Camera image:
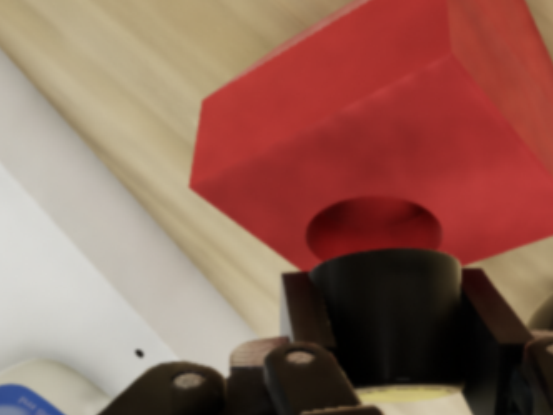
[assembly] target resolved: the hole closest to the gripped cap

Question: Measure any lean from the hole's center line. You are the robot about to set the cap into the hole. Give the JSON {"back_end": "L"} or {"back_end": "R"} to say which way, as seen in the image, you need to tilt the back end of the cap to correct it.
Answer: {"back_end": "L"}
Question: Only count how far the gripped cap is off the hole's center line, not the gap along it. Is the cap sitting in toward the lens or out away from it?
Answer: in
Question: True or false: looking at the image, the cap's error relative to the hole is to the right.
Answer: True
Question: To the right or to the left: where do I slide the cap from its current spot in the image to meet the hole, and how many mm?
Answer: To the left, 2 mm
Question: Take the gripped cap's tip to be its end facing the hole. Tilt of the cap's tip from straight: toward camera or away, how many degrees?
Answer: Toward, 17°
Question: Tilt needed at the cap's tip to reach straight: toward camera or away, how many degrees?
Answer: Away, 17°
